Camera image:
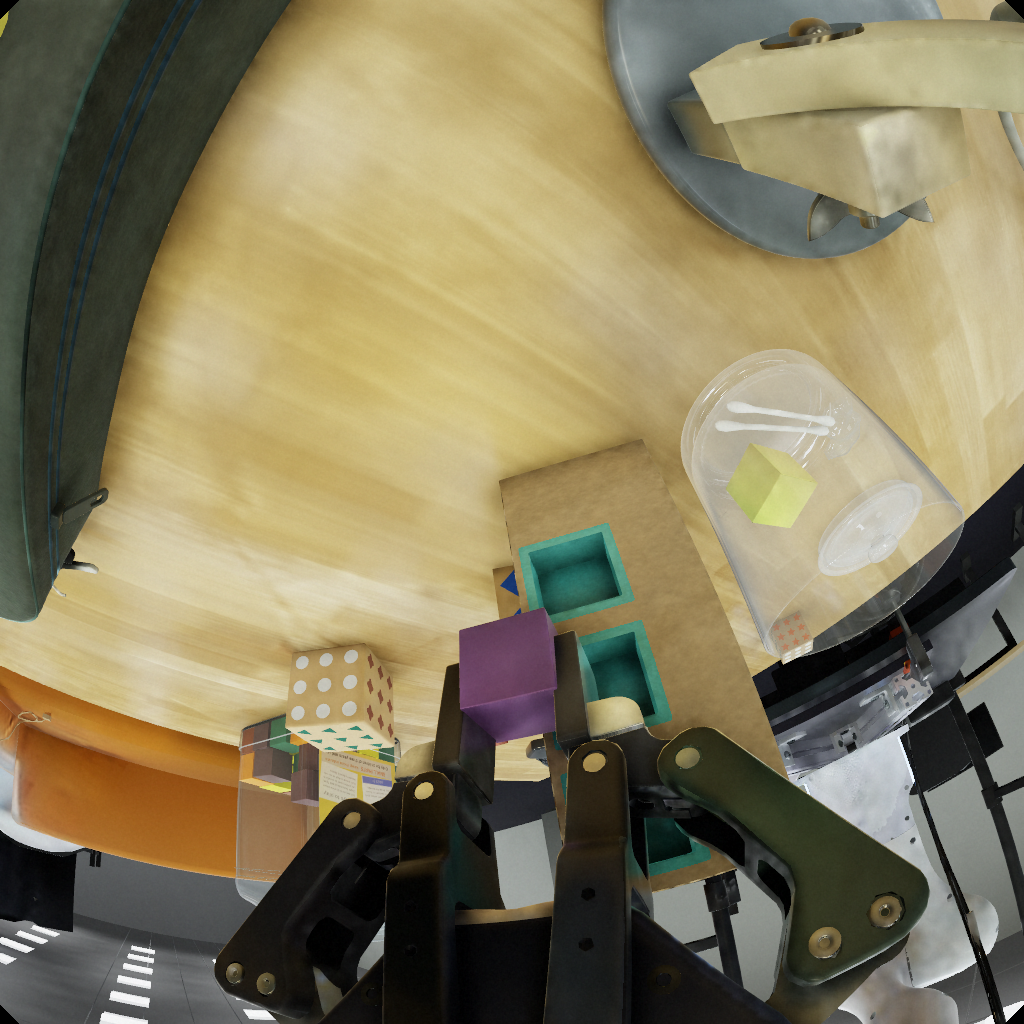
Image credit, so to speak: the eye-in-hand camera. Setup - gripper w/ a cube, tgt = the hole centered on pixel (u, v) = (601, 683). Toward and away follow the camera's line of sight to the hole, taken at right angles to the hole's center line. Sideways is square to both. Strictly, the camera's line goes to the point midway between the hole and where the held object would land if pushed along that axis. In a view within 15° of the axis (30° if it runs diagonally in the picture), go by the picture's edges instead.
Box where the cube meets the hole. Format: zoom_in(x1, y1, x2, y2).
zoom_in(400, 520, 740, 860)
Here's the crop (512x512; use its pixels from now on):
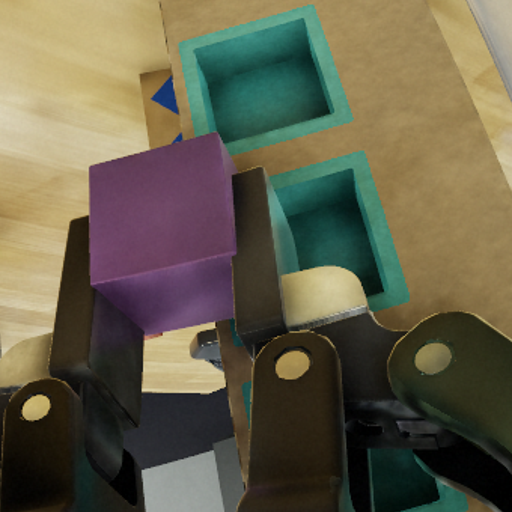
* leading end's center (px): (200, 267)
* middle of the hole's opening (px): (303, 245)
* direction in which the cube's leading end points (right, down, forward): [0.34, 0.70, 0.63]
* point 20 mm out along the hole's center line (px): (290, 207)
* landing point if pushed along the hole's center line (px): (204, 272)
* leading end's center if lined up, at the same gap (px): (301, 239)
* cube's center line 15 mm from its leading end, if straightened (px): (181, 240)
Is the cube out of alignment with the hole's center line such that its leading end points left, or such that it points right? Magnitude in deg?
2° right
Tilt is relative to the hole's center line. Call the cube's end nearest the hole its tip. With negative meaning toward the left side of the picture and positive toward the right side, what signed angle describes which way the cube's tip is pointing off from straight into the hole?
+2°
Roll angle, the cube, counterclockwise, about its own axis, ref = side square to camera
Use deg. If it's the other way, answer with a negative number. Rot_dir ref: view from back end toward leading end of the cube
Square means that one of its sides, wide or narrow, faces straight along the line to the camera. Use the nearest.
-26
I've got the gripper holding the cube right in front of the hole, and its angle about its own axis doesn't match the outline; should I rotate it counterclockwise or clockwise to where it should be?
Rotate it 2° counterclockwise.
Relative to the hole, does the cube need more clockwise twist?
No.
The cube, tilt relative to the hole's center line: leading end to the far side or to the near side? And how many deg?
7° to the near side
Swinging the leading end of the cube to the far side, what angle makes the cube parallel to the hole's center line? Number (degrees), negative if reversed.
7
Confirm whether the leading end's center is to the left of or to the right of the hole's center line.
left
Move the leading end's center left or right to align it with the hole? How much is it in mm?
20.0 mm right
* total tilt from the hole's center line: 7°
